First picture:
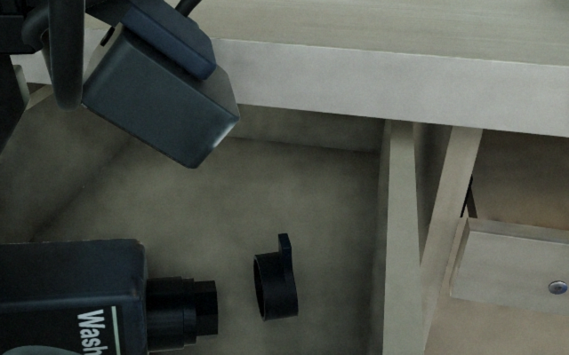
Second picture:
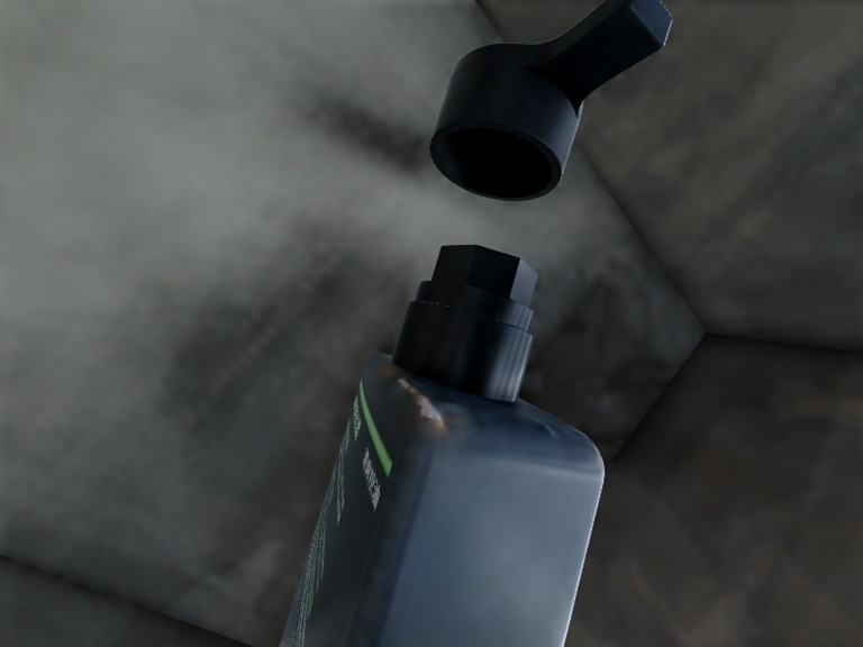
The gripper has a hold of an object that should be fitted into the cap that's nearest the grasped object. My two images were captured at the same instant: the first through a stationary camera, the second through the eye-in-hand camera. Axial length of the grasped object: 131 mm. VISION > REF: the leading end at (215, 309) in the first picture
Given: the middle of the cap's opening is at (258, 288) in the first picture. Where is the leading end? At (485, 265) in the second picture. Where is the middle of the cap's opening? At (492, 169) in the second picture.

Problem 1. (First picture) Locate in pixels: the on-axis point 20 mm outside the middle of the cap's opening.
(215, 294)

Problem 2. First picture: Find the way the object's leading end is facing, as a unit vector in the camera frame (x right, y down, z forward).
[0.97, -0.02, 0.23]

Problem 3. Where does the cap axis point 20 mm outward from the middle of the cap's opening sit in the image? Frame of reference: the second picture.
(466, 252)

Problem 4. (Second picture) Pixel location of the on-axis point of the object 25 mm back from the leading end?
(457, 363)

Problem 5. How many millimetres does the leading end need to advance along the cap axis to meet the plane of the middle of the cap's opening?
20.7 mm

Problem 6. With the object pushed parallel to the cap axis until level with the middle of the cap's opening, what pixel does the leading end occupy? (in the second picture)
(510, 184)

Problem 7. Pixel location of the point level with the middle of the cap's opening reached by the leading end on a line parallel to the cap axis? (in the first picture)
(261, 301)

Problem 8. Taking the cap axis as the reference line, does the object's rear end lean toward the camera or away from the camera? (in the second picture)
Toward

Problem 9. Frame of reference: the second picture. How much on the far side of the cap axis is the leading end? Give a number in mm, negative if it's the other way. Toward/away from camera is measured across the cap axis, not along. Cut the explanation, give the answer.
4.4

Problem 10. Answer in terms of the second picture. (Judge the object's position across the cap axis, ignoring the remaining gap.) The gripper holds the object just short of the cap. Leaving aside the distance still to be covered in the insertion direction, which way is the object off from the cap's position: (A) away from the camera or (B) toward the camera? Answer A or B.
A

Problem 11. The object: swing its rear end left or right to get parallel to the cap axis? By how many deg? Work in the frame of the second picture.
1° left

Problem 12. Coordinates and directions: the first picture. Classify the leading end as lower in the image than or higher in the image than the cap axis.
Lower

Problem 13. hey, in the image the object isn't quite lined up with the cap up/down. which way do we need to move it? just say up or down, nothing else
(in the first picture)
up
